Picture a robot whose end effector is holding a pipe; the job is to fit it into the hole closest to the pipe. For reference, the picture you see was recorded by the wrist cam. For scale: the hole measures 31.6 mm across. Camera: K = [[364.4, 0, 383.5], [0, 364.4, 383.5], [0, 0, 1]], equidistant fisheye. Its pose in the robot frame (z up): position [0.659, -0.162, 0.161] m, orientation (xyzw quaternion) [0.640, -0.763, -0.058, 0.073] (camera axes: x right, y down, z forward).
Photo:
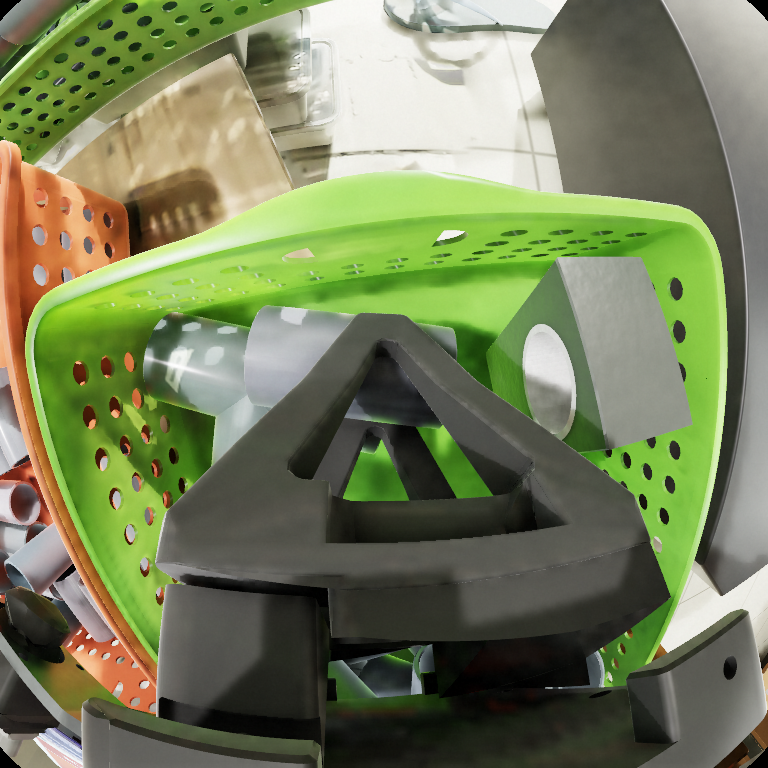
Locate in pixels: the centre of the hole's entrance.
(545, 383)

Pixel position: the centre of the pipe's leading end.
(444, 378)

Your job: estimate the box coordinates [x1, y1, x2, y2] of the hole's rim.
[525, 332, 571, 433]

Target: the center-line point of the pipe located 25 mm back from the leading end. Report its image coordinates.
(361, 367)

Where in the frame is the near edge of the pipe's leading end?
(456, 375)

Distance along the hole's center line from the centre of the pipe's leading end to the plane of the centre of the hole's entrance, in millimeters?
30.9 mm

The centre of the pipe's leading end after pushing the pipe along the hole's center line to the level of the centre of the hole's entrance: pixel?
(537, 365)

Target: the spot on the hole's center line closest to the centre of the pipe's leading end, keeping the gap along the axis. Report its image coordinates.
(449, 398)

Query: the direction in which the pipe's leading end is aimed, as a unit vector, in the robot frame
[-0.30, -0.95, 0.03]

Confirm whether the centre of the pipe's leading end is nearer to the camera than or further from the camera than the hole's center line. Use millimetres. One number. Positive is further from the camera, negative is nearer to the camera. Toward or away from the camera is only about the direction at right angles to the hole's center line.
4.5

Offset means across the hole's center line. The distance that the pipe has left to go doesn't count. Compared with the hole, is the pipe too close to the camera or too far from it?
Too far

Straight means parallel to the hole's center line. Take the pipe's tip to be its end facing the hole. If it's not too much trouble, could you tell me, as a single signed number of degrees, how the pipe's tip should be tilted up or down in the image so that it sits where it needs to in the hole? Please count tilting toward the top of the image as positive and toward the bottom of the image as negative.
+15.4°

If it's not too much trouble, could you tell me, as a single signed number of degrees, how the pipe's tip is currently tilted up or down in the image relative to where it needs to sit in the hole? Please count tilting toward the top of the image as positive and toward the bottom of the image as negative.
-15.4°

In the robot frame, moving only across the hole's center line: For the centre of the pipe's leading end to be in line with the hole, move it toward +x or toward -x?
-x

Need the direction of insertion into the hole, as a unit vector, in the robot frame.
[-0.04, -1.00, 0.00]

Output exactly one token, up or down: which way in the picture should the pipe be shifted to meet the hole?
down

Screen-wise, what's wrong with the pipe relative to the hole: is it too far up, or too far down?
It's too far up on the screen.

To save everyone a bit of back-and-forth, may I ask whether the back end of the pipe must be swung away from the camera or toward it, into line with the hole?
Away

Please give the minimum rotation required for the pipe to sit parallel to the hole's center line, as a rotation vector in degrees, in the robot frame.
[2, 0, 15]
